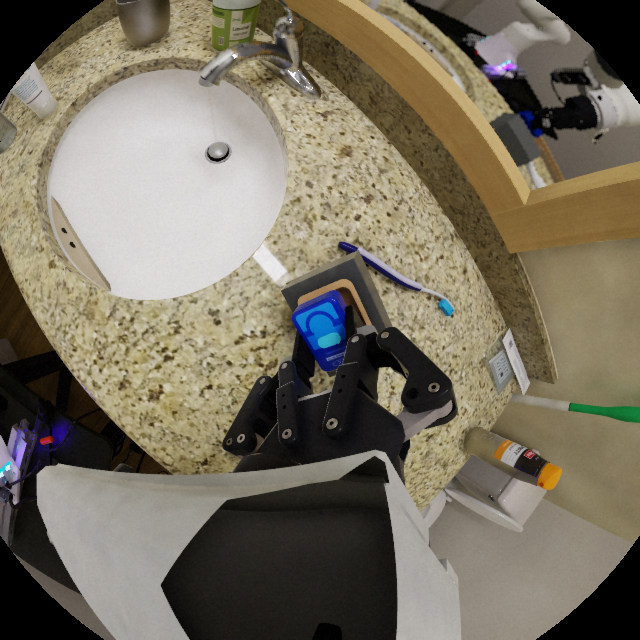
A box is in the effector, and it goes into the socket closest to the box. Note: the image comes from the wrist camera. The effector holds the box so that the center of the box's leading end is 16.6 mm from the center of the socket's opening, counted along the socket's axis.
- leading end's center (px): [332, 327]
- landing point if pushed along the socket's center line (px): [336, 318]
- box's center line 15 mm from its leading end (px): [329, 336]
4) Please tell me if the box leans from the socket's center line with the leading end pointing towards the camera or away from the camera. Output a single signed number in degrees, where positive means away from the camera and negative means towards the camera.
+1.7
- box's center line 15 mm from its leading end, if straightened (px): [328, 336]
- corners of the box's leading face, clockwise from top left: [294, 306], [337, 287], [368, 346], [327, 361]
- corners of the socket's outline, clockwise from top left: [301, 303], [347, 284], [376, 346], [332, 360]
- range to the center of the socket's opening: 22.8 cm
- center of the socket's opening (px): [339, 325]
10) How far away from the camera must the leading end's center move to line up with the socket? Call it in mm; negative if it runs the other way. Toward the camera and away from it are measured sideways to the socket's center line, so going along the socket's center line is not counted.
+5.1
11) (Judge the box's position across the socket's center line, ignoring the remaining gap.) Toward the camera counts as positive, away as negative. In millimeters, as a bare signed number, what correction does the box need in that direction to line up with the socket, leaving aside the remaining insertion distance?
-5.1
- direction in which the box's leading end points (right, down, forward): [0.19, -0.43, 0.88]
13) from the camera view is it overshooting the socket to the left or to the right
to the left
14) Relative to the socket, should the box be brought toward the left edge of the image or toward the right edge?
It should be brought toward the right edge.
